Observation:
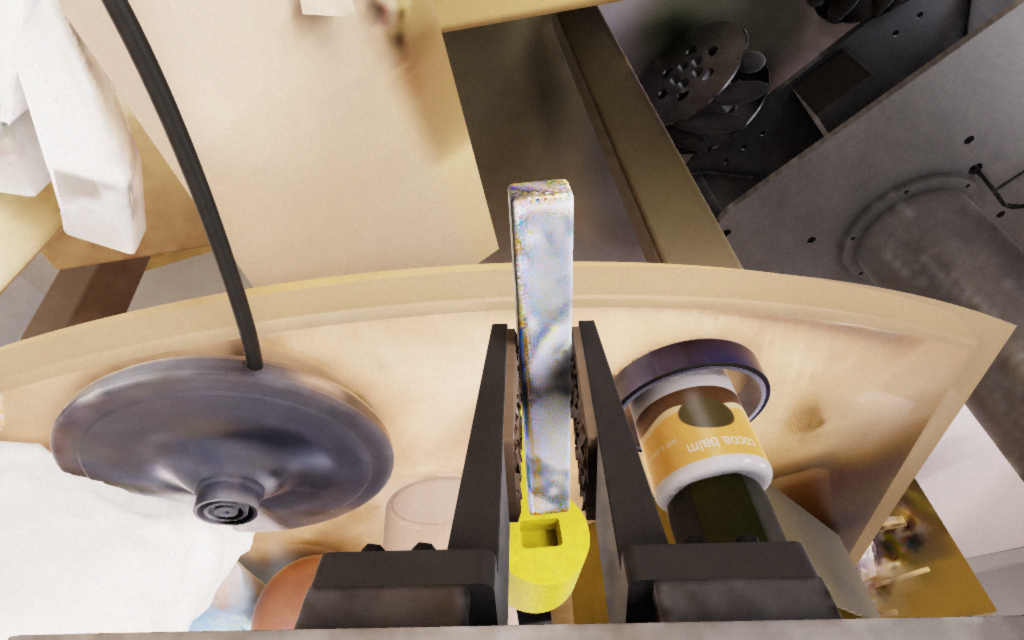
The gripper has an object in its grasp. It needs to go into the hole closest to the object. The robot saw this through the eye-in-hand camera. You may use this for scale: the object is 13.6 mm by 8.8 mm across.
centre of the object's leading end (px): [547, 503]
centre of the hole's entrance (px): [540, 533]
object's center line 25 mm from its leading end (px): [546, 458]
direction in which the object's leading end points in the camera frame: [0.05, 0.77, 0.63]
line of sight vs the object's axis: 33 degrees
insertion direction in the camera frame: [-0.06, 0.67, 0.74]
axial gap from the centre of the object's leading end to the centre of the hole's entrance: 27.8 mm
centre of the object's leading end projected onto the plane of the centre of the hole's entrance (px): [540, 536]
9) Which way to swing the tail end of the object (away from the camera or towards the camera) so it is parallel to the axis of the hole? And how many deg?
6 degrees towards
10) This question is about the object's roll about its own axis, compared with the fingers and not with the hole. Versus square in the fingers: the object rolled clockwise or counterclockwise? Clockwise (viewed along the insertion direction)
counterclockwise
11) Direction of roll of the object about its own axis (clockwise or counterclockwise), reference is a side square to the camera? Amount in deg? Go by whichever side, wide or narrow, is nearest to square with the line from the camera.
7 degrees counterclockwise
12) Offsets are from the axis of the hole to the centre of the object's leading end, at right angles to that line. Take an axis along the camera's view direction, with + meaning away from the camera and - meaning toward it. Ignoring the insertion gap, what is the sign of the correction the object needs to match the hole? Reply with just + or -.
+
